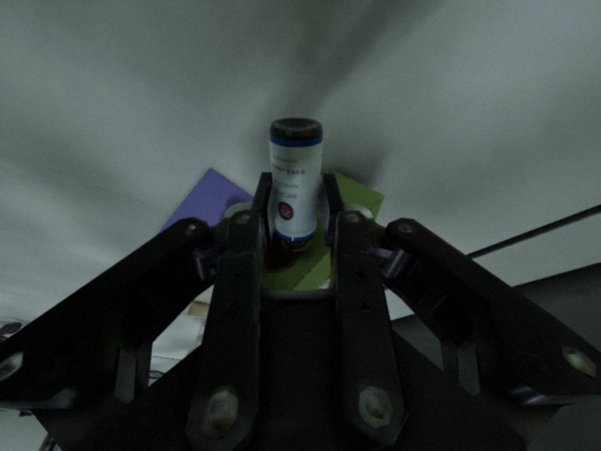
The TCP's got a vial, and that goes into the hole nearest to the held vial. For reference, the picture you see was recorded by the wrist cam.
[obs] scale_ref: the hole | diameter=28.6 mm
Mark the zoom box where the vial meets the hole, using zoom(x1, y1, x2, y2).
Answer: zoom(190, 70, 410, 290)
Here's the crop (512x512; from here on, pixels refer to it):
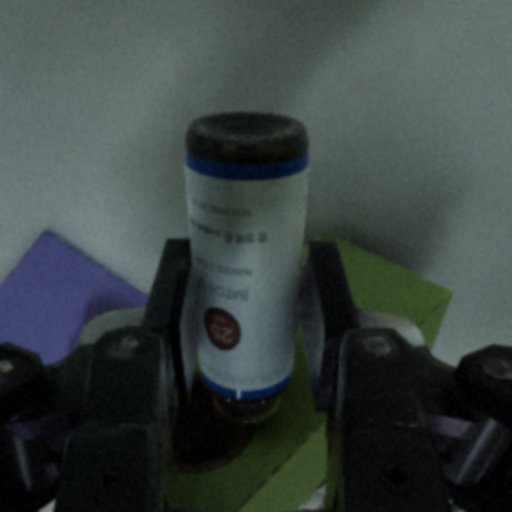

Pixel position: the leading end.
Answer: (246, 399)

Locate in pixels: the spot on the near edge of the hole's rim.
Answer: (197, 463)

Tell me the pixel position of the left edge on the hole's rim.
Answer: (143, 424)

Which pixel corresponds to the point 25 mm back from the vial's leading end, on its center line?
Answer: (246, 323)

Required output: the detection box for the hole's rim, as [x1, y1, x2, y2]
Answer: [143, 379, 247, 464]

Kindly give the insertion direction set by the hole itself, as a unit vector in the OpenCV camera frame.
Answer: [0.00, 0.67, 0.74]

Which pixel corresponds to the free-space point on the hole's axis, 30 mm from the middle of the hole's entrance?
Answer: (183, 343)

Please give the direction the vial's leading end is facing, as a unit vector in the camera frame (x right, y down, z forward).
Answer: [-0.01, 0.78, 0.63]

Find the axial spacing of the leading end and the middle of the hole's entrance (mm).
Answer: 4.7

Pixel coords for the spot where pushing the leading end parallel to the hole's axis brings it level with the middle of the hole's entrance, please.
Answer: (247, 409)

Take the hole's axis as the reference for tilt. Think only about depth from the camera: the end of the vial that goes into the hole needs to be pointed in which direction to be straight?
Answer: Away from the camera

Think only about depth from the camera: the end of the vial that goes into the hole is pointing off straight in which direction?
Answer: Toward the camera

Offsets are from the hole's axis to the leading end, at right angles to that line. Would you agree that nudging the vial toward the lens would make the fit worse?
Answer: No

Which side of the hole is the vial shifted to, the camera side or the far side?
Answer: The far side, 1.5 mm.

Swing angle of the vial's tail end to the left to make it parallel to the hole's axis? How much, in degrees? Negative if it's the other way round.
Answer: 2
